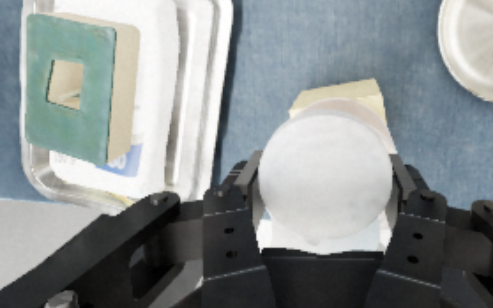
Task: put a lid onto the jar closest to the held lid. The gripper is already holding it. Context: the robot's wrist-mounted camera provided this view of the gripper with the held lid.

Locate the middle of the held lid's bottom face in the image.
[325, 169]

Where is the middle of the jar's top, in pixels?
[325, 230]

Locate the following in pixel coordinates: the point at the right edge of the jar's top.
[380, 238]

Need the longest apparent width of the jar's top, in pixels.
111 px

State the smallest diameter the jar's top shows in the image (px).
97 px

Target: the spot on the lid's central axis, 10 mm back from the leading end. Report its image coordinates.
[325, 180]

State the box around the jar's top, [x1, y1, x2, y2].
[270, 180, 381, 277]

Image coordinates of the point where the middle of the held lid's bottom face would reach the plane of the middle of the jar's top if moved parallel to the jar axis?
[326, 167]

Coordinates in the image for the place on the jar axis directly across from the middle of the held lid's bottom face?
[325, 234]

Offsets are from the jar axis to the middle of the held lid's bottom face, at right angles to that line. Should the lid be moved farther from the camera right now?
Yes

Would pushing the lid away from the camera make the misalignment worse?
No

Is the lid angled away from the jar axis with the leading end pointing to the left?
yes

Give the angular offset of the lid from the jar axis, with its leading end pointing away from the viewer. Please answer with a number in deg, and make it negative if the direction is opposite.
1

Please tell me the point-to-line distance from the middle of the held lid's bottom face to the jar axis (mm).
30 mm
